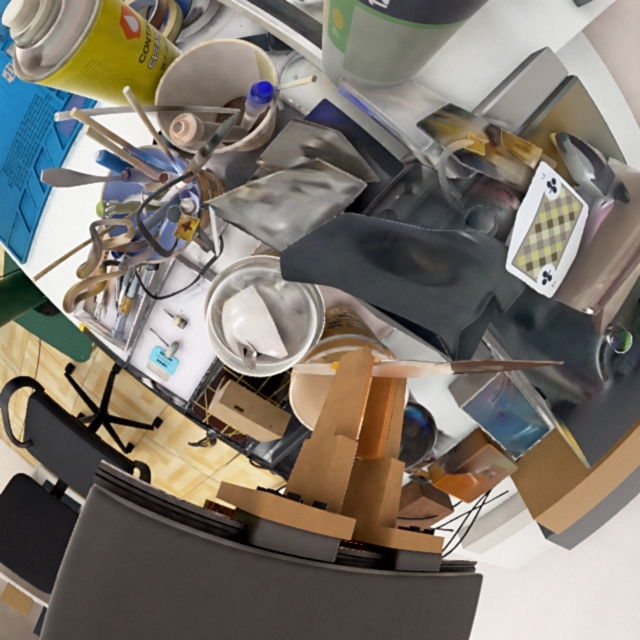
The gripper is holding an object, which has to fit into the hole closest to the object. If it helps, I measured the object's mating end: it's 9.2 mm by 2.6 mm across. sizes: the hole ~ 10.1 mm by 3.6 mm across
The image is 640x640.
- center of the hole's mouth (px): [239, 408]
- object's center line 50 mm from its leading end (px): [336, 368]
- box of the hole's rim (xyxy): [234, 405, 244, 412]
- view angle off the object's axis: 22°
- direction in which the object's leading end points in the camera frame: [-0.45, 0.13, 0.89]
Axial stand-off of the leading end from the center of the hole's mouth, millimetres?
Can't tell exactly from this far: about 105 to 136 mm. A closer look would help.
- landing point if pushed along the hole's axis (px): [237, 406]
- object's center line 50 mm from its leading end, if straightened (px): [342, 336]
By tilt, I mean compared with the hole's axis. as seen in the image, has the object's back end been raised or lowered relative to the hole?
it's been lowered.
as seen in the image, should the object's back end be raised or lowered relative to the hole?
it should be raised.
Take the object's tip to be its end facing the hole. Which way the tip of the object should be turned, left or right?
It should be turned to the left.
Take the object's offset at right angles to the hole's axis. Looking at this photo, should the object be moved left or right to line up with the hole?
It should be moved right.
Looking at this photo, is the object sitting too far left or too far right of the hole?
It's sitting too far left.
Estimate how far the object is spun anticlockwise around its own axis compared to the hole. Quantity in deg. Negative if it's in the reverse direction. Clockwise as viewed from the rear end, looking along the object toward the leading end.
2
